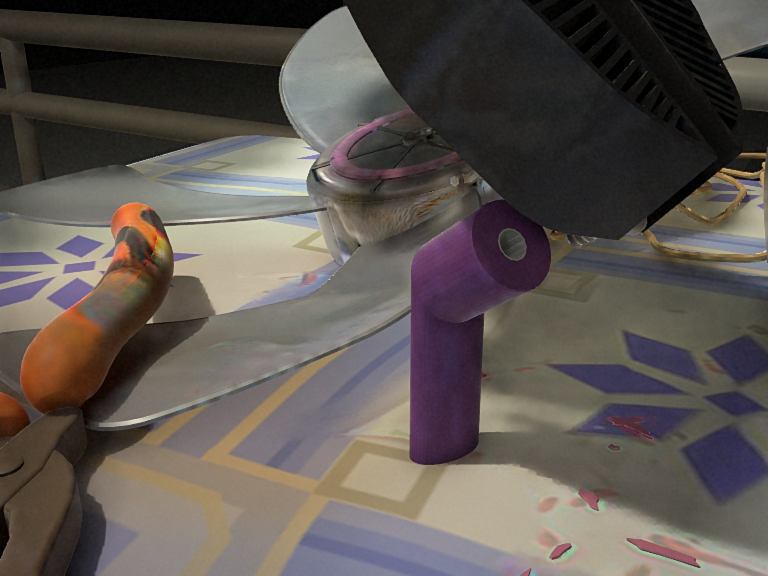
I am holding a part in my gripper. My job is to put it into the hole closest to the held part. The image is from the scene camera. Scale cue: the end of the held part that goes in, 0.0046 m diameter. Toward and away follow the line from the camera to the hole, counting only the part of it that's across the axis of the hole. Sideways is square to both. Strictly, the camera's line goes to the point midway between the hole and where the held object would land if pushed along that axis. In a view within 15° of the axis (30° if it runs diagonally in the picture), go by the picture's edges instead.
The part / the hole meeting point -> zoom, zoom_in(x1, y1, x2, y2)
zoom_in(480, 200, 610, 330)
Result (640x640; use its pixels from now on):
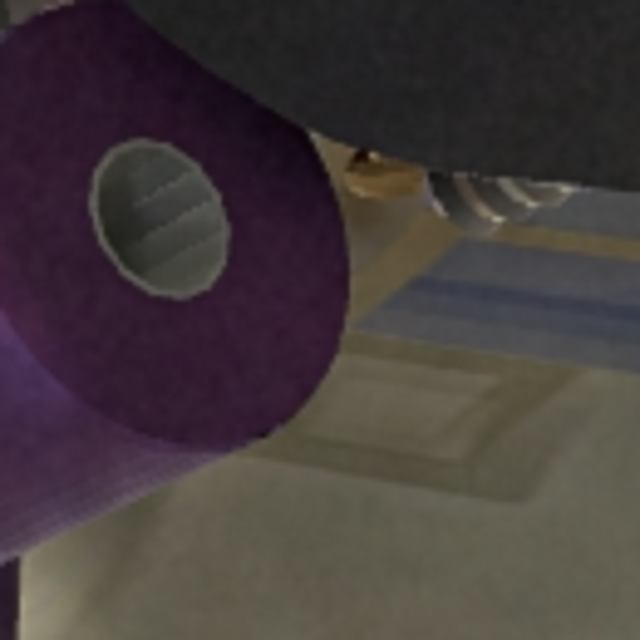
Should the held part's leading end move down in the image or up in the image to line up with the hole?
up
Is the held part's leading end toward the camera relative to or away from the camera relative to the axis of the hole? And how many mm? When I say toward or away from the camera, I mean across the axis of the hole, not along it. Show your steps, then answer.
Leading end at (422, 199), hole at (160, 218)
Gap along the axis ≈ 8.4 mm
Pushed straight in, it lands at (286, 271)
Its miss has a component of 84.3 px away from the camera
Scale that way ≈ 18.61 px/mm
Offset = 84.3 / 18.61 = 4.5 mm
Answer: away, 4.5 mm
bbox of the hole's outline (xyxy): [96, 145, 223, 291]
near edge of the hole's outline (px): (108, 246)
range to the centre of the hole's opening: 15.6 cm
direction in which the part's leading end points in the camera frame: [-0.62, 0.31, 0.72]
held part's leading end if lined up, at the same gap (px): (292, 143)
